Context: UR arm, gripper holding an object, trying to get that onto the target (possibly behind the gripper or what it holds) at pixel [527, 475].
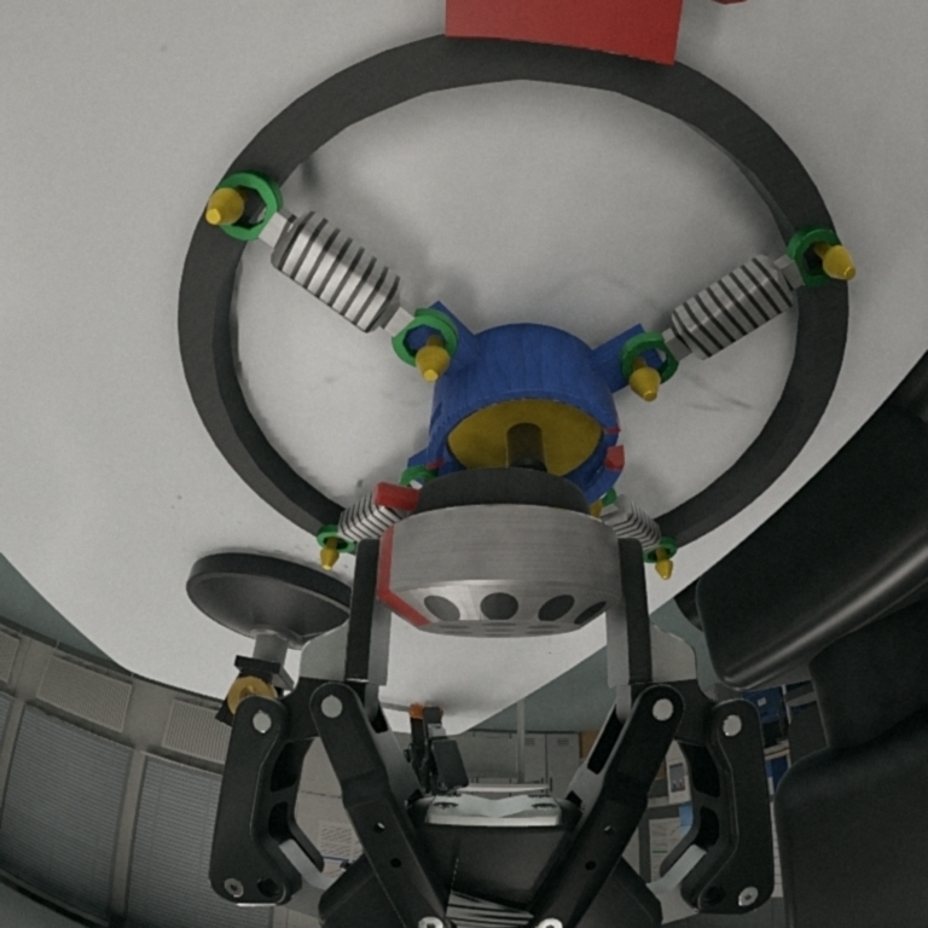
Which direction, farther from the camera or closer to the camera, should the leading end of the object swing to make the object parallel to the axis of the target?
farther
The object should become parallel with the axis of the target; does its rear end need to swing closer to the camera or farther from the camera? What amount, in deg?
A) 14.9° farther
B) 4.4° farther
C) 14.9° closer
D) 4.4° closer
C
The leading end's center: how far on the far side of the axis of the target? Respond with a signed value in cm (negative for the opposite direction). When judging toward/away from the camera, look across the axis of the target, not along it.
-0.21
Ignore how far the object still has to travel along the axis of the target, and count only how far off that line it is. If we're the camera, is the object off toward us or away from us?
toward us
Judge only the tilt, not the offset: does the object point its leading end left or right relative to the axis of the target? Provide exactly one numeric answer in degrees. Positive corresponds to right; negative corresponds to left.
1.1
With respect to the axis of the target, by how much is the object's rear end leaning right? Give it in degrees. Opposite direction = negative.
-1.1
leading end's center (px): (498, 503)
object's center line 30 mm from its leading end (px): (499, 610)
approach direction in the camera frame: [0.03, -0.75, 0.66]
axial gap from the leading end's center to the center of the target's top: 1.12 cm
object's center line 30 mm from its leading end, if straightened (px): (500, 602)
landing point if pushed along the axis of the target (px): (498, 471)
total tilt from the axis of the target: 14.9°
